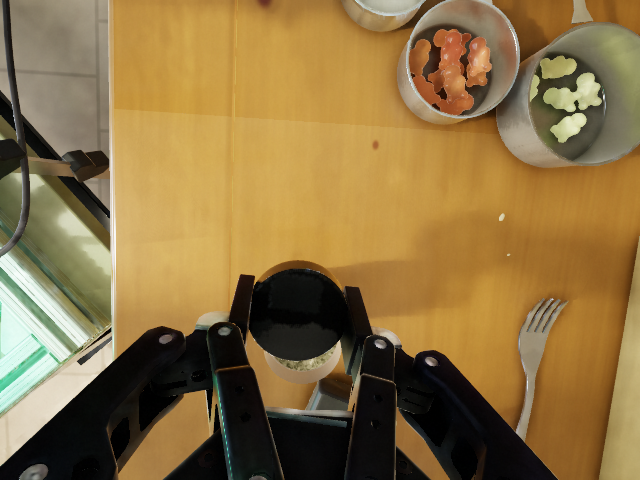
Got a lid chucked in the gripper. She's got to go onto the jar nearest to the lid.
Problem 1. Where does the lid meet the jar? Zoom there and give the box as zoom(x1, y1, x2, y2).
zoom(150, 140, 440, 430)
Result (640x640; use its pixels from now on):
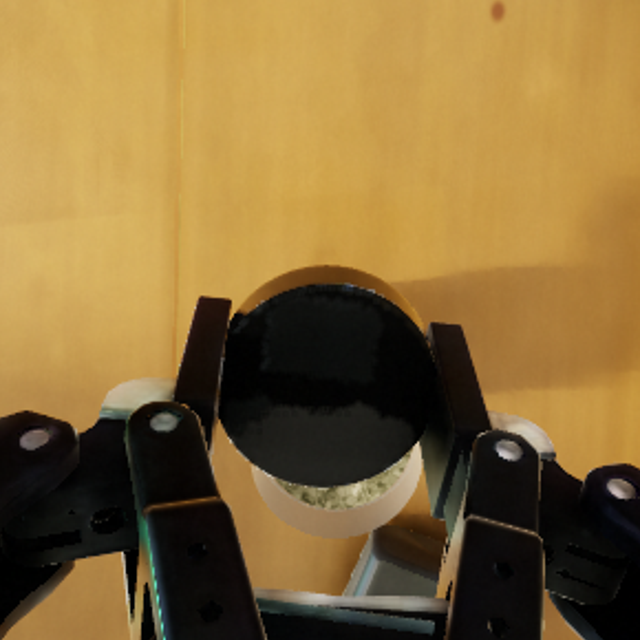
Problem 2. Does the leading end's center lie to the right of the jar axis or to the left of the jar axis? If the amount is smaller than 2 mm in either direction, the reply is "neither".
Left
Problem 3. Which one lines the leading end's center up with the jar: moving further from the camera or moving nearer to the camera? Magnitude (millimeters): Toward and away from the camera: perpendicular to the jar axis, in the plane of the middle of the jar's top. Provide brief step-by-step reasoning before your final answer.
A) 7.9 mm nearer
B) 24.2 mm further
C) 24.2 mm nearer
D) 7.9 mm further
Leading end at (325, 364), jar at (337, 437)
Gap along the axis ≈ 19.6 mm
Pushed straight on, it lands at (327, 340)
Its miss has a component of 97.2 px nearer to the camera
Scale that way ≈ 4.01 px/mm
Offset = 97.2 / 4.01 = 24.2 mm
Final answer: B
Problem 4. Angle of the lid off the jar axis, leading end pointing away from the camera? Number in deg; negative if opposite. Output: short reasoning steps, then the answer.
If it were straight, the lid would be seen about 17° from end-on
It's seen about 25° from end-on
Its rear end leans 25 - 17 = 8° further from the camera, so its leading end points nearer to the camera
Final answer: -8
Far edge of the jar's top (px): (335, 509)
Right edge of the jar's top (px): (413, 438)
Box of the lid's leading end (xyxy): [220, 264, 429, 457]
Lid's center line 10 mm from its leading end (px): (326, 385)
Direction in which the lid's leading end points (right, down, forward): [-0.08, -0.26, 0.96]
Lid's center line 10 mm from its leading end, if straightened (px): (324, 378)
